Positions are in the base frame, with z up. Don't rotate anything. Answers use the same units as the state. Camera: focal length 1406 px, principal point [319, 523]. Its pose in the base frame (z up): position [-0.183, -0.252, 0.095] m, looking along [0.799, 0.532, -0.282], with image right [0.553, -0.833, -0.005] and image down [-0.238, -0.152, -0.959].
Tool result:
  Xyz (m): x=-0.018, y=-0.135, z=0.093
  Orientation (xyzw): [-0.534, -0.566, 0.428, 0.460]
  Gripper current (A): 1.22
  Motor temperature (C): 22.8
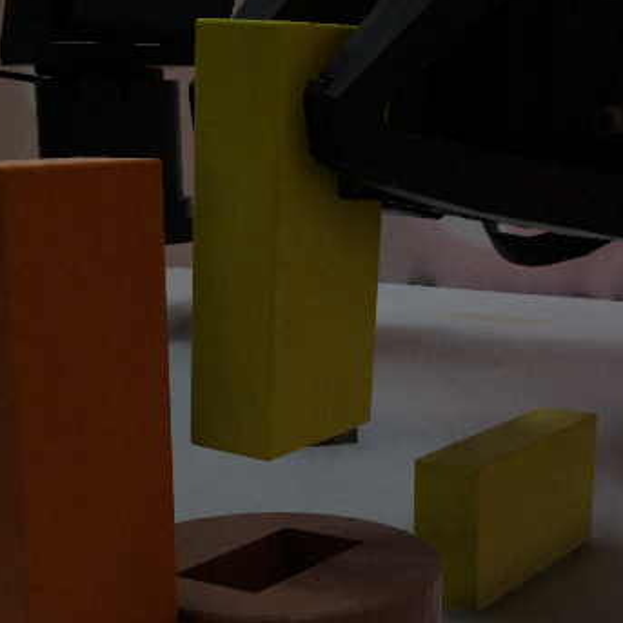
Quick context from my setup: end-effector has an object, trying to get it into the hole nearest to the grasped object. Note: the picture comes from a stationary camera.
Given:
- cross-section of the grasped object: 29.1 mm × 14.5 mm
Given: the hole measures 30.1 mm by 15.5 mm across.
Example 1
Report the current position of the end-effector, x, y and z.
x=-0.018, y=-0.135, z=0.093
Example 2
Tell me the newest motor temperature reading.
22.8 C
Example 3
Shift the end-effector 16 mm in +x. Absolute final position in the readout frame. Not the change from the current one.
x=-0.002, y=-0.135, z=0.093
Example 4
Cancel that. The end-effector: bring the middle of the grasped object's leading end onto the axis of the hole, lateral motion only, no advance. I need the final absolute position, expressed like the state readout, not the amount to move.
x=-0.021, y=-0.134, z=0.093
